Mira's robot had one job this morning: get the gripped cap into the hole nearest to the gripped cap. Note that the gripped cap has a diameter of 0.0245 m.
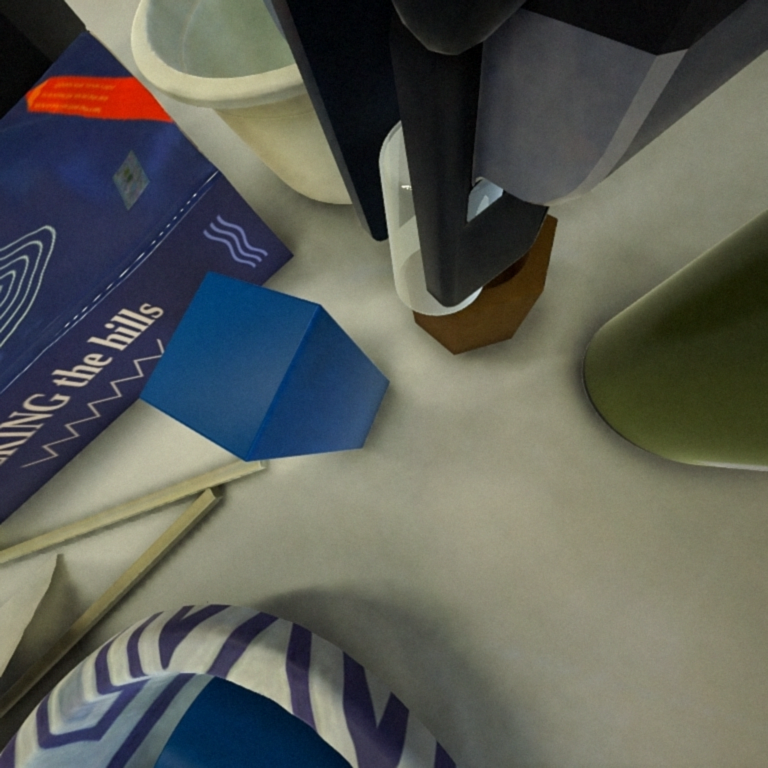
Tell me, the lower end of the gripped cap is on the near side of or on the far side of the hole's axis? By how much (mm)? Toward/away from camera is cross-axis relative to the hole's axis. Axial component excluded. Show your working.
Lower end at [438, 277], hole at [477, 247]
Gap along the axis ≈ 1.4 mm
Pushed straight in, it lands at [438, 280]
Its miss has a component of 31.6 px to the near side
Scale that way ≈ 3.06 px/mm
Offset = 31.6 / 3.06 = 10.3 mm
=> near side, 10.3 mm

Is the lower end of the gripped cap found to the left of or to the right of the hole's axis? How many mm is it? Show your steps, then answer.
Lower end at [438, 277], hole at [477, 247]
Gap along the axis ≈ 1.4 mm
Pushed straight in, it lands at [438, 280]
Its miss has a component of 36.3 px left
Scale that way ≈ 3.64 px/mm
Offset = 36.3 / 3.64 = 10.0 mm
=> left, 10.0 mm

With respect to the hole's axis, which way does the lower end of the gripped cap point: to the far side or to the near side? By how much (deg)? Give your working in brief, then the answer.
Lower end at [438, 277]
10 mm back along its center line: [439, 248]
If it were straight, that would be at [437, 250]
The difference has a component of 1.7 px to the far side
At about 3.57 px/mm, that's 1.7 / 3.57 = 0.5 mm
Its rear end leans asin(0.5 / 10) = 3° that way, so its lower end points to the near side
=> near side, 3°

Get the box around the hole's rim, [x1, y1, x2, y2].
[428, 206, 531, 290]

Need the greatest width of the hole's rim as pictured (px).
104 px

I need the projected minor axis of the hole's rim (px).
82 px

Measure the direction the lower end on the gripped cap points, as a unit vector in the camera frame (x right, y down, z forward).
[0.18, 0.27, 0.95]

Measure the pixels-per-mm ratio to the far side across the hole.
3.0
